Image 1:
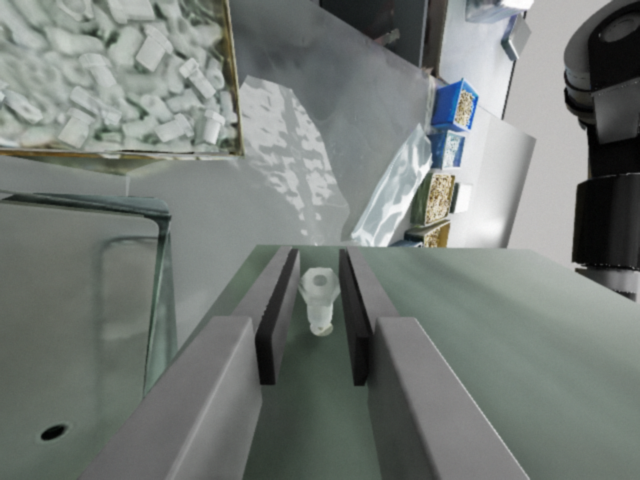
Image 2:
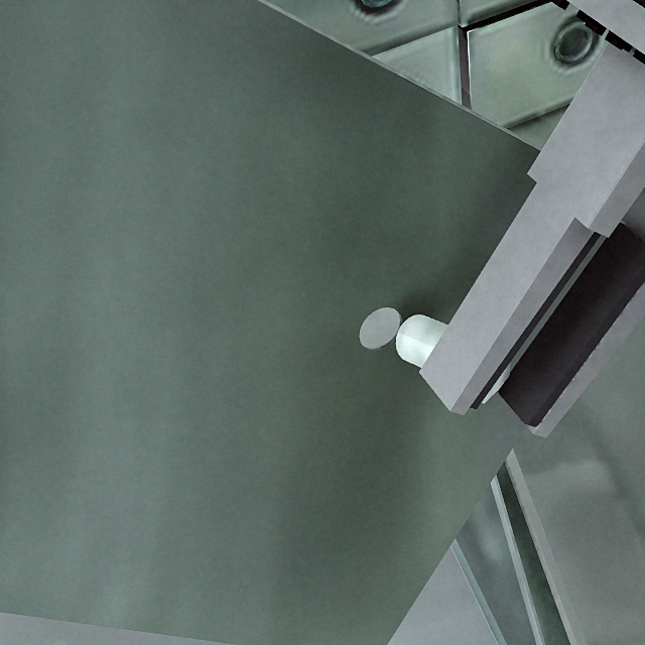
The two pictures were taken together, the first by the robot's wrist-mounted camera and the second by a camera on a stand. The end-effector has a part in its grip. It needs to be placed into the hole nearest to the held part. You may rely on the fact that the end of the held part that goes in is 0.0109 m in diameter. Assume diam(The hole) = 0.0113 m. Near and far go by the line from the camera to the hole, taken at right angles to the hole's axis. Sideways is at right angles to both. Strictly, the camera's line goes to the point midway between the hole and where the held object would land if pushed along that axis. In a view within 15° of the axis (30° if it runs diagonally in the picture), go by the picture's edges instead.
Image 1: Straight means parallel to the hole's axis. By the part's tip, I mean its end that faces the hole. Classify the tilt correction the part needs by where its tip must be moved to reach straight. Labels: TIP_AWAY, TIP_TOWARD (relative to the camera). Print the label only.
TIP_TOWARD
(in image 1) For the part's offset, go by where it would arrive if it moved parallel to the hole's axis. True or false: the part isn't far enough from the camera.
True
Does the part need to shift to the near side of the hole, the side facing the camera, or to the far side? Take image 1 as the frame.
far
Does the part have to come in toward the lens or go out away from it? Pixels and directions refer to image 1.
out
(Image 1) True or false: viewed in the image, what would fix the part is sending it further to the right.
True
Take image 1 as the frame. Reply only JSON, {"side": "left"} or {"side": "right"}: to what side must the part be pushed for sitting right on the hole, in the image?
{"side": "right"}
